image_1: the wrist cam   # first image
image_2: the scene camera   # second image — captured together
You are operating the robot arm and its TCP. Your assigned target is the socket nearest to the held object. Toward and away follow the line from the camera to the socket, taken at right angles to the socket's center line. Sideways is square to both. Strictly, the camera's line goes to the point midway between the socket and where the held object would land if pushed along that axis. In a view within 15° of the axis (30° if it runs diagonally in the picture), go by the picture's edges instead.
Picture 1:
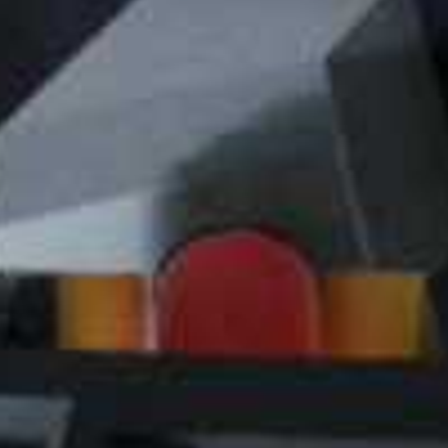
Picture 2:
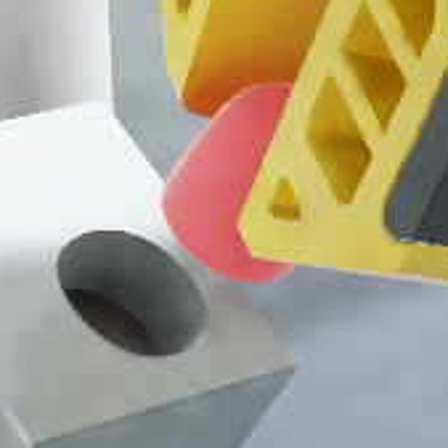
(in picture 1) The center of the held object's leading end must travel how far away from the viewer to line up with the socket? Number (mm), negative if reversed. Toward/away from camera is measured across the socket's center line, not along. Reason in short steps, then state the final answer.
Picture 1: leading end at (237, 298), socket at (234, 297)
Picture 2: leading end at (227, 227), socket at (132, 292)
Let g be the gap along the axis, d the offset away from picture 1's camera, and s the offset to the right in picture 1
s ≈ 0.3 mm
In picture 1 it looks 0.1 mm out along the axis: 0.51 g + 0.86 d = 0.1
In picture 2 it looks 11.3 mm out along the axis: 0.76 g - 0.48 d - 0.44 s = 11.3
Solving: g = 11.0 mm, d = -6.4 mm
Answer: 6.4
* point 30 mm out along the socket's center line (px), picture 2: (258, 105)
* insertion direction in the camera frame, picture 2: [-0.45, 0.60, 0.66]
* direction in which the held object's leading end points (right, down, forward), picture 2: [-0.45, 0.61, 0.65]
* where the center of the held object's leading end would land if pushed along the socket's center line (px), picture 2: (182, 293)
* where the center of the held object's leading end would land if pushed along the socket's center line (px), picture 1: (236, 244)
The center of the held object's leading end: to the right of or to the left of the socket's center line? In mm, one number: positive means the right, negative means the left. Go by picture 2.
4.5
